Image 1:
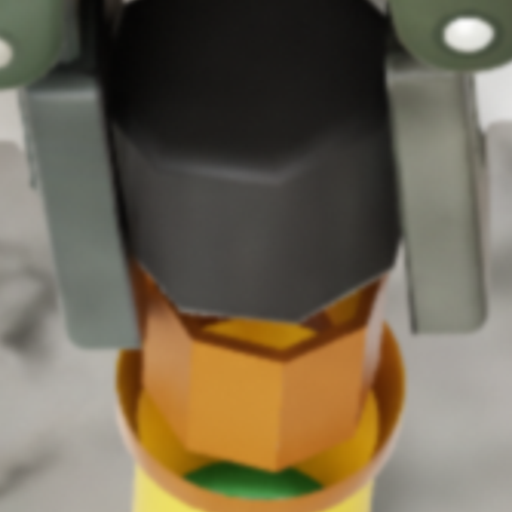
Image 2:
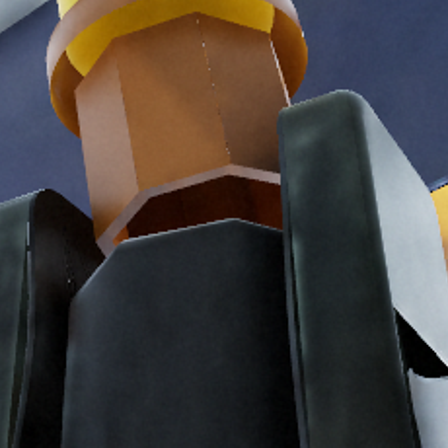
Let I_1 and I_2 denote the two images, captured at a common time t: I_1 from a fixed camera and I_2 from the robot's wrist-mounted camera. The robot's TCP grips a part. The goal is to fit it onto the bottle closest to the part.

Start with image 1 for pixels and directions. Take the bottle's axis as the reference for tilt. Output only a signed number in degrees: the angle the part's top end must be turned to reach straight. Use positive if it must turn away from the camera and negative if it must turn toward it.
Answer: -4.4

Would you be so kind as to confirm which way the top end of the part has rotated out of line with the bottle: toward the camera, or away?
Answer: Away

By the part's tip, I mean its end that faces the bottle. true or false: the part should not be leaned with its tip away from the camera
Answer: false

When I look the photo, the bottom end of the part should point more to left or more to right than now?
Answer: left

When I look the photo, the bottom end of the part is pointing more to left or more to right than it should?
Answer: right
